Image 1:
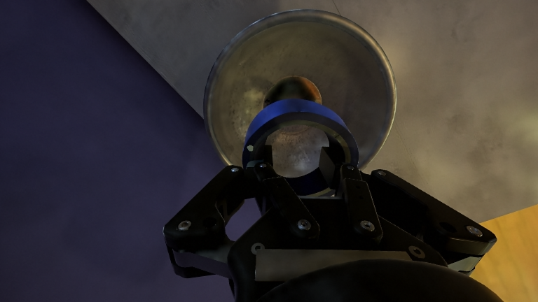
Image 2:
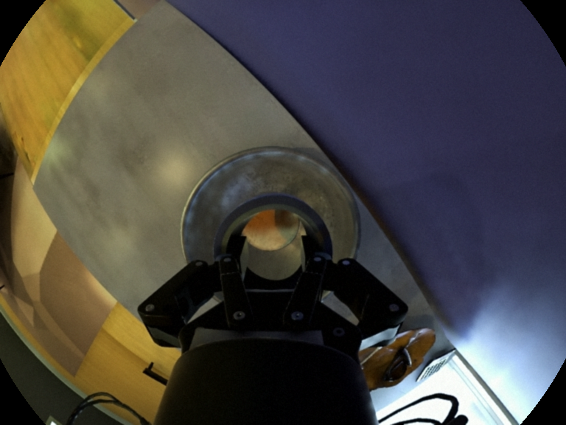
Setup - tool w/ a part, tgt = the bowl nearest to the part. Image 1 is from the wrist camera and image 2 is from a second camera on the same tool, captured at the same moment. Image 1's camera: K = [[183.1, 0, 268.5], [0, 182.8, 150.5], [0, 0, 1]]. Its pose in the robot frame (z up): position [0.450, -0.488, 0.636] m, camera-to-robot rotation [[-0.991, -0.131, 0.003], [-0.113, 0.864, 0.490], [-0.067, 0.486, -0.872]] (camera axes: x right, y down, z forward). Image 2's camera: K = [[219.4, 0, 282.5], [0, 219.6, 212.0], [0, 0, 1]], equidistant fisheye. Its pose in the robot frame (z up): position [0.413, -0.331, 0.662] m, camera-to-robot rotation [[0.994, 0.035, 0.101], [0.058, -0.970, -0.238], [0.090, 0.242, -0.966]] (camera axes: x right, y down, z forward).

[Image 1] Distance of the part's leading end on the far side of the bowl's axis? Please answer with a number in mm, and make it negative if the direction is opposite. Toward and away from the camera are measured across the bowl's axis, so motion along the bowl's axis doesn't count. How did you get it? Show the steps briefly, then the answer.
Image 1: leading end at (295, 149), bowl at (294, 125)
Image 2: leading end at (274, 248), bowl at (272, 244)
Let g be the gap along the axis, d the offset away from image 1's camera, and s the offset to the right in image 1
s ≈ -2.3 mm
In image 1 it looks 21.6 mm out along the axis: 0.37 g + 0.93 d + 0.01 s = 21.6
In image 2 it looks 3.4 mm out along the axis: 0.38 g - 0.91 d + 0.14 s = 3.4
Solving: g = 33.5 mm, d = 9.9 mm
Final answer: 9.9
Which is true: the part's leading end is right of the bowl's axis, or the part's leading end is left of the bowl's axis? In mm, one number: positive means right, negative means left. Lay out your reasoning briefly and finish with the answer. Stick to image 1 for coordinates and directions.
Leading end at (295, 149), bowl at (294, 125)
Gap along the axis ≈ 33.6 mm
Pushed straight in, it lands at (293, 134)
Its miss has a component of 2.1 px left
Scale that way ≈ 0.93 px/mm
Offset = 2.1 / 0.93 = 2.3 mm
Final answer: -2.3
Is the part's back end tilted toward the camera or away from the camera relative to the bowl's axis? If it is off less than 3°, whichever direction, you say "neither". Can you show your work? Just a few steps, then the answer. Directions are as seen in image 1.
If it were straight, the part would be seen about 29° from end-on
It's seen about 34° from end-on
Its back end leans 34 - 29 = 5° away from the camera, so its leading end points toward the camera
Final answer: Away
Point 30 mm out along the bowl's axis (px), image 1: (296, 137)
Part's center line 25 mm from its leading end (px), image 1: (297, 165)
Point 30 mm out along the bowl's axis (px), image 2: (274, 257)
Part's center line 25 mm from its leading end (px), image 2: (275, 258)
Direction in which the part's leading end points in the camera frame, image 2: [-0.08, -0.16, 0.98]
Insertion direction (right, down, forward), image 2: [-0.09, -0.24, 0.97]
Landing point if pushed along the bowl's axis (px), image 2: (272, 235)
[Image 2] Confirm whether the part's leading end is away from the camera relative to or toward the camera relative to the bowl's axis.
Toward
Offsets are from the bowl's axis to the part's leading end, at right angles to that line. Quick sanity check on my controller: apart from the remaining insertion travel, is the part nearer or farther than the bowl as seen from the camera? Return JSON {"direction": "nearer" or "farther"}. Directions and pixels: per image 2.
{"direction": "nearer"}
